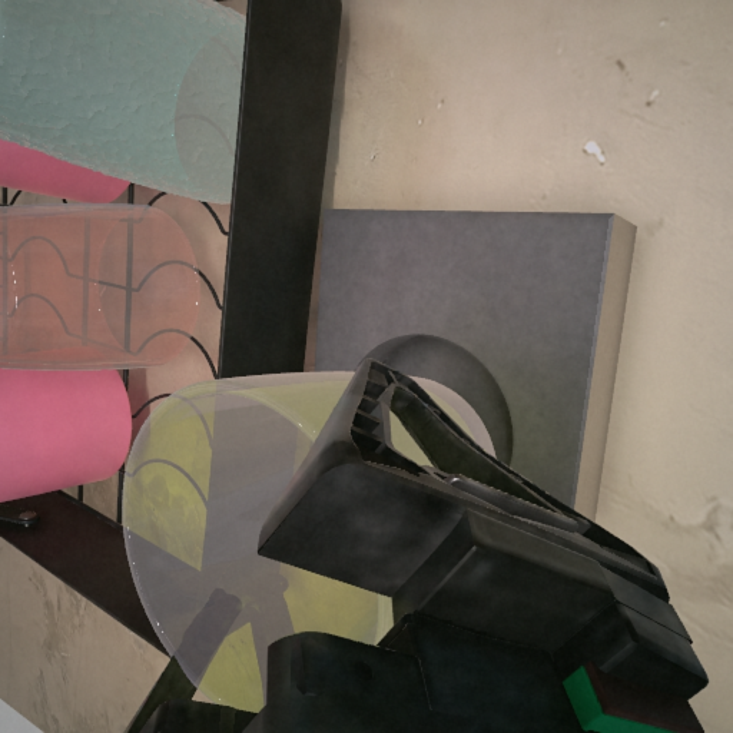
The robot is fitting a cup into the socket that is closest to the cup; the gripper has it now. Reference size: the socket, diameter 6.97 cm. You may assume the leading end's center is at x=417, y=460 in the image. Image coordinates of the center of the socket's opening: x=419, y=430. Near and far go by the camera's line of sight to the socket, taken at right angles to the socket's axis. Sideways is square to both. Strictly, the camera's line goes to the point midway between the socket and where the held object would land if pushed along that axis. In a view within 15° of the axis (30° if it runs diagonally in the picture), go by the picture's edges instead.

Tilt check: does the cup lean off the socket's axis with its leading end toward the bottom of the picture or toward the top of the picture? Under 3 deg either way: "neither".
neither
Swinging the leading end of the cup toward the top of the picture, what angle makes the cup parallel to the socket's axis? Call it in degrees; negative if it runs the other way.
-1
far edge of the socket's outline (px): x=349, y=462
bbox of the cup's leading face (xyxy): [347, 376, 498, 542]
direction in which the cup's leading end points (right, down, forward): [0.54, -0.12, 0.84]
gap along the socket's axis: 3.8 mm
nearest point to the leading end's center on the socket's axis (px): x=414, y=432
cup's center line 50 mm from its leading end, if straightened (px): x=336, y=500
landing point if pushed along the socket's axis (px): x=422, y=458
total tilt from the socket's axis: 1 deg
